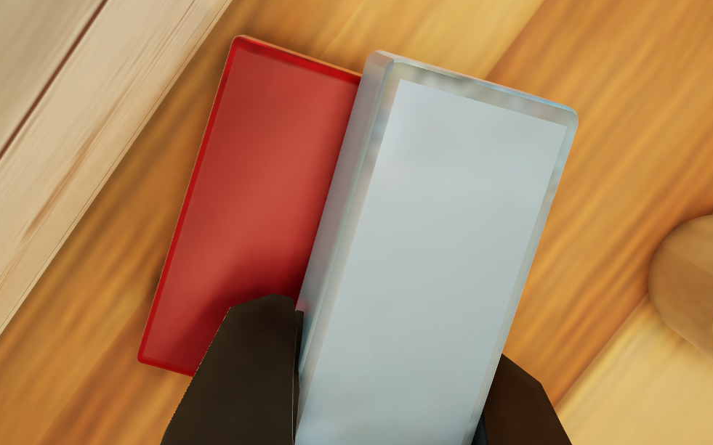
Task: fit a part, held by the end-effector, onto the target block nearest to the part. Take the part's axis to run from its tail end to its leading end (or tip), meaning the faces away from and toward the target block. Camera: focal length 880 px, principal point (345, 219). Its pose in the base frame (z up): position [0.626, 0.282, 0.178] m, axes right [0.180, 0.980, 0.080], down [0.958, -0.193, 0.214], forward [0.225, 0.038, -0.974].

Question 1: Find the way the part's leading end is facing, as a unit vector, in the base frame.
[-0.01, 0.00, -1.00]
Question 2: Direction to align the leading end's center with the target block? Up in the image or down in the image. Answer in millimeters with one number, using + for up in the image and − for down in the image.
1.4
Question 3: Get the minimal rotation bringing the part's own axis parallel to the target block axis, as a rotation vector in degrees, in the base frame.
[0, -1, 0]
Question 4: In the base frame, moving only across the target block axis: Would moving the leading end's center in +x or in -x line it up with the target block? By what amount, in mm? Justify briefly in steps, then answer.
Move right ≈ -22.9 mm, along [0.18, 0.98, 0.00]
Move down in the image ≈ -1.4 mm, along [0.98, -0.18, 0.00]
x: -22.9 × 0.18 + -1.4 × 0.98 = -5.5 mm
So: -x, 5.5 mm
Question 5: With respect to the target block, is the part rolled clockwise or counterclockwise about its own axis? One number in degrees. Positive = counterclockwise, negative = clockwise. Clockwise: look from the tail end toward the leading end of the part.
3
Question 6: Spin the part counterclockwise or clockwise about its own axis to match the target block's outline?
clockwise
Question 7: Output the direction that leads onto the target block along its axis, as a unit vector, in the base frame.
[0.00, 0.00, -1.00]
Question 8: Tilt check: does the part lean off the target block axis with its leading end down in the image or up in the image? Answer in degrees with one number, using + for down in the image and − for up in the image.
0
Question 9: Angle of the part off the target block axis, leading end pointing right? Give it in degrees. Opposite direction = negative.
0
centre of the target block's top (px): (264, 231)
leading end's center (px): (397, 240)
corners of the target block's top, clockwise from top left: (231, 36), (401, 93), (293, 408), (131, 364)
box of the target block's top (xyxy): [131, 36, 401, 408]
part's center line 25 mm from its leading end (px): (422, 282)
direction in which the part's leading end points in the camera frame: [-0.09, -0.22, 0.97]
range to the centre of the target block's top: 15.2 cm
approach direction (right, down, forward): [-0.08, -0.21, 0.97]
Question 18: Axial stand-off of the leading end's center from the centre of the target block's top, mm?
Unclear from nearly end-on: probably 0 to 16 mm. A look from the side would settle it.
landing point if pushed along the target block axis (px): (396, 237)
